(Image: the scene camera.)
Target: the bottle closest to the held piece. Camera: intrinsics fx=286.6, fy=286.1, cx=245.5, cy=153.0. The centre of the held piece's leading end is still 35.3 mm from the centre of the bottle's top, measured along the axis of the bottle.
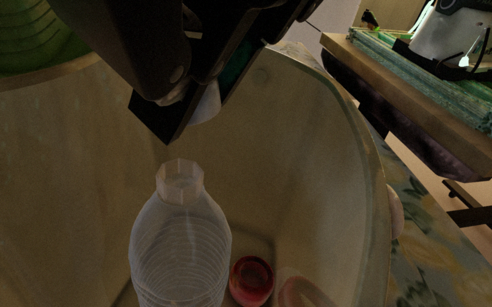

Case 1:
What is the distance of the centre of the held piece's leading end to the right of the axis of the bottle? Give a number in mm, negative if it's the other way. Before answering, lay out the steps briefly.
Lower end at (187, 111), bottle at (180, 173)
Gap along the axis ≈ 35.3 mm
Pushed straight on, it lands at (186, 172)
Its miss has a component of 6.4 px to the right
Scale that way ≈ 2.07 px/mm
Offset = 6.4 / 2.07 = 3.1 mm
=> 3.1
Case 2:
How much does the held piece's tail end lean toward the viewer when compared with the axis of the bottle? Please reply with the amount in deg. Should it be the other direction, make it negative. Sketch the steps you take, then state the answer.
If it were straight, the held piece would be seen about 58° from end-on
It's seen about 65° from end-on
Its tail end leans 65 - 58 = 7° away from the viewer, so its lower end points toward the viewer
=> -7
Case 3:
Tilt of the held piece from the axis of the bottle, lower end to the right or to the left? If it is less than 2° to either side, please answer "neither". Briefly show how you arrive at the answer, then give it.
Lower end at (187, 111)
10 mm back along its center line: (183, 88)
If it were straight, that would be at (188, 89)
The difference has a component of 4.9 px to the left
At about 2.56 px/mm, that's 4.9 / 2.56 = 1.9 mm
Its tail end leans asin(1.9 / 10) = 11° that way, so its lower end points to the right
=> right
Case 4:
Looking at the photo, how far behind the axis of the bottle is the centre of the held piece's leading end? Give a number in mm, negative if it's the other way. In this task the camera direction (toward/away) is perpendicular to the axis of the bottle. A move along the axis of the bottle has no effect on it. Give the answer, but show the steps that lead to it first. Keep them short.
Lower end at (187, 111), bottle at (180, 173)
Gap along the axis ≈ 35.3 mm
Pushed straight on, it lands at (186, 172)
Its miss has a component of 1.1 px away from the viewer
Scale that way ≈ 1.4 px/mm
Offset = 1.1 / 1.4 = 0.8 mm
=> 0.8
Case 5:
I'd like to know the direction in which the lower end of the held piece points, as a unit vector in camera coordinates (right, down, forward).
[0.06, 0.82, 0.57]
